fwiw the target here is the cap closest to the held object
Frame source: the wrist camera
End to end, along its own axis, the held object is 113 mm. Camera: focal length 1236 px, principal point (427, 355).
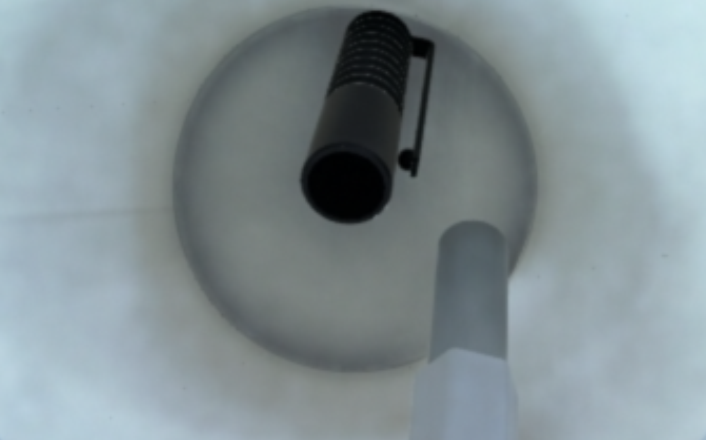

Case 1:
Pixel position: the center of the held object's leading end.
(472, 250)
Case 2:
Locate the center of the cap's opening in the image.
(346, 186)
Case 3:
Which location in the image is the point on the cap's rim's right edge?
(384, 191)
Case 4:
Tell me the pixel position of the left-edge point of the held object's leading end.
(437, 245)
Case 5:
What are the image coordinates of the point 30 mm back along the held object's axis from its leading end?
(465, 408)
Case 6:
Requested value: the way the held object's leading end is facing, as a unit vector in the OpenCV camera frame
[0.05, -0.63, 0.77]
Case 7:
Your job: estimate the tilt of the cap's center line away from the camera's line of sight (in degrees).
31°
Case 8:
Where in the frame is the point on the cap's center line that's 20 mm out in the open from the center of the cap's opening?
(327, 270)
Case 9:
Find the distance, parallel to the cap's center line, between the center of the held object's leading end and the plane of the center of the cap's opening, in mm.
12 mm
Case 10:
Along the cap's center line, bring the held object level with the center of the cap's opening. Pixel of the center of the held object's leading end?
(475, 201)
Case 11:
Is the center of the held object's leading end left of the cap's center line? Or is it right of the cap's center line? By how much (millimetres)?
right, 17 mm
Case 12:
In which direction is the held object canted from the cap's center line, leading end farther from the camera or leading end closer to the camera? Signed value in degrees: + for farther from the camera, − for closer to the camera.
-1
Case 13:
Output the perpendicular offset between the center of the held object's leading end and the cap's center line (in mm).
17 mm
